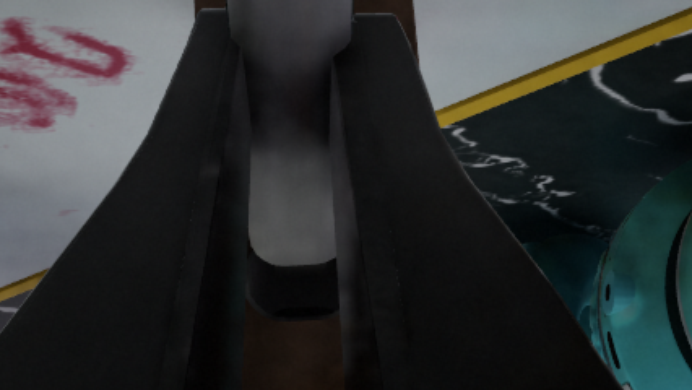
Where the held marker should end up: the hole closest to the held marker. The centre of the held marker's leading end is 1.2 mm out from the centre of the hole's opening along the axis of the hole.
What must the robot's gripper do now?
Tilt the held marker's back end 11.5° toward the viewer, pivoting on its leading end. Move the held marker 5 mm toward the viewer. Then push it straight in.
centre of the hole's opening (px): [301, 277]
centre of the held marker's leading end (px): [298, 236]
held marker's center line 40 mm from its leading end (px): [291, 61]
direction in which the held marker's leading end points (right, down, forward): [0.04, 0.54, 0.84]
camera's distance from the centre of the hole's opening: 19.8 cm
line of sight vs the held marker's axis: 29.3°
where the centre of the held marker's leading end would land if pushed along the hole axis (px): [298, 239]
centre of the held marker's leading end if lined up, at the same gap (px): [301, 274]
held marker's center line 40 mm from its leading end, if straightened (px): [294, 125]
